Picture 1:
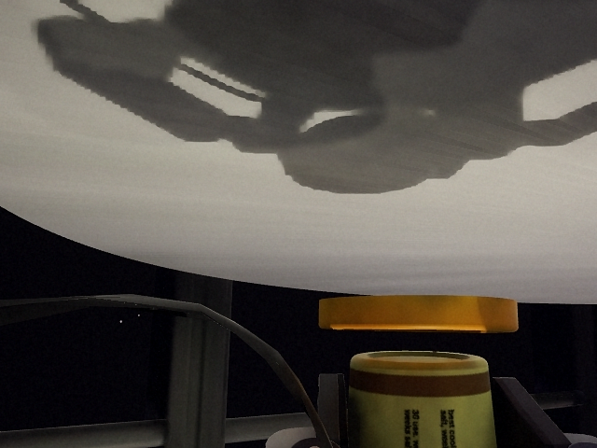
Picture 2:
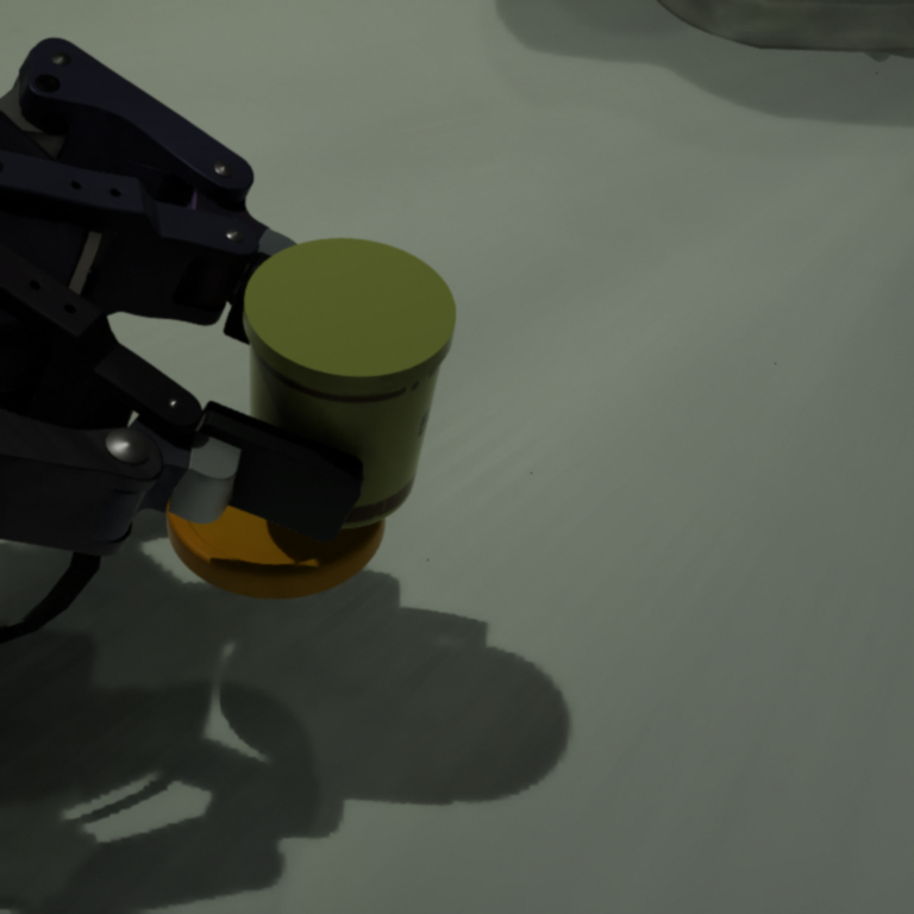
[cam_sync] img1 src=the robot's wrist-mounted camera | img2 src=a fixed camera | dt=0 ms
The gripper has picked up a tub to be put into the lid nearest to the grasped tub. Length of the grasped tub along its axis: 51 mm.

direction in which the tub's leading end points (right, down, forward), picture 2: [-0.10, 0.73, 0.68]
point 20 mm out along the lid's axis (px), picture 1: (416, 409)
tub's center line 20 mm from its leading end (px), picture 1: (419, 429)
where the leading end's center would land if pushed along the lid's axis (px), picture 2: (332, 496)
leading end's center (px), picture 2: (332, 474)

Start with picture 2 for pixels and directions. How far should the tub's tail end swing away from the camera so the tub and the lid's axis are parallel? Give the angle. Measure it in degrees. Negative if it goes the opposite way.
-1

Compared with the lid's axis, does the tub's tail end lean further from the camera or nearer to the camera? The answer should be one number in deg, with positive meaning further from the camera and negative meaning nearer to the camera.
+1
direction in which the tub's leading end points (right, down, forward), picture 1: [0.00, -0.99, 0.14]
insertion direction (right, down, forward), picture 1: [0.03, -0.98, 0.20]
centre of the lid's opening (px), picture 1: (415, 330)
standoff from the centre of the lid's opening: 0.7 cm
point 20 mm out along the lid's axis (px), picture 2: (275, 434)

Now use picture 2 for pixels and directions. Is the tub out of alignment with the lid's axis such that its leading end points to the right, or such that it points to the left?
left

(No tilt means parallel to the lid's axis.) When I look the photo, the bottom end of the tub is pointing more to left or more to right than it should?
left
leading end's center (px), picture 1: (417, 355)
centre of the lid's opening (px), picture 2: (276, 497)

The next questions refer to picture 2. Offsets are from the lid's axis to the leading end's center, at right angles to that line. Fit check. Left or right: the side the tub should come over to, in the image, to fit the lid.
Left

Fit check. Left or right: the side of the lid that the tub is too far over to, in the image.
Right
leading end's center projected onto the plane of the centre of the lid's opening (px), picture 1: (416, 330)

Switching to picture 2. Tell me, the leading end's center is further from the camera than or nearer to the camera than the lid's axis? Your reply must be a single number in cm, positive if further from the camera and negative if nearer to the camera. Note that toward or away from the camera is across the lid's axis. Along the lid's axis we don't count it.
0.0
